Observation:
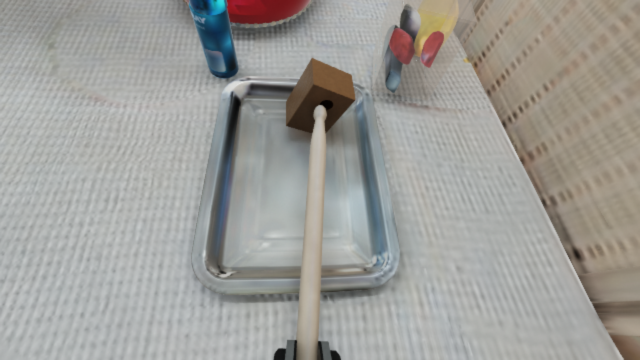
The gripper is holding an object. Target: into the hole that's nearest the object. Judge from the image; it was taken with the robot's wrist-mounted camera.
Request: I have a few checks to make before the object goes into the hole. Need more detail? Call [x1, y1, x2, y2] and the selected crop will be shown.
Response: [260, 70, 360, 170]
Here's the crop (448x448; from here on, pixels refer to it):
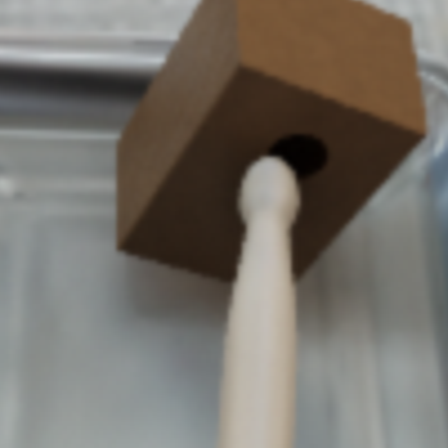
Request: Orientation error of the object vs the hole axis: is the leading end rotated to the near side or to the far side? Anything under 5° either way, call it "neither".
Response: neither
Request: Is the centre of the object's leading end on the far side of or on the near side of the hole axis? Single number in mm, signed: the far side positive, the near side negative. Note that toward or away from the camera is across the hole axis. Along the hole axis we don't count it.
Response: -0.6
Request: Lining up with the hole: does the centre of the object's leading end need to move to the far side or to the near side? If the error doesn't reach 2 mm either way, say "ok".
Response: ok
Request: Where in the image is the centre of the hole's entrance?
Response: [297, 157]
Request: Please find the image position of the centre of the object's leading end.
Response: [271, 163]
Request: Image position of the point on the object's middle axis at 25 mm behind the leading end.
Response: [266, 249]
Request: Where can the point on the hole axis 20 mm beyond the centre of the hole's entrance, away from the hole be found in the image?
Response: [303, 223]
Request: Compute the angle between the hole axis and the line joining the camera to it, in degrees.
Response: 47
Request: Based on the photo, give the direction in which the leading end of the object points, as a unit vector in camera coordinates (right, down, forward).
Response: [0.04, -0.90, 0.44]
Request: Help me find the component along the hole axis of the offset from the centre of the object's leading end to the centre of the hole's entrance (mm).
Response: 1.7
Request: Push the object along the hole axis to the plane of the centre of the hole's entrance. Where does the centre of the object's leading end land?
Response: [270, 157]
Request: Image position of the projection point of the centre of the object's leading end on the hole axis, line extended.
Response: [298, 162]
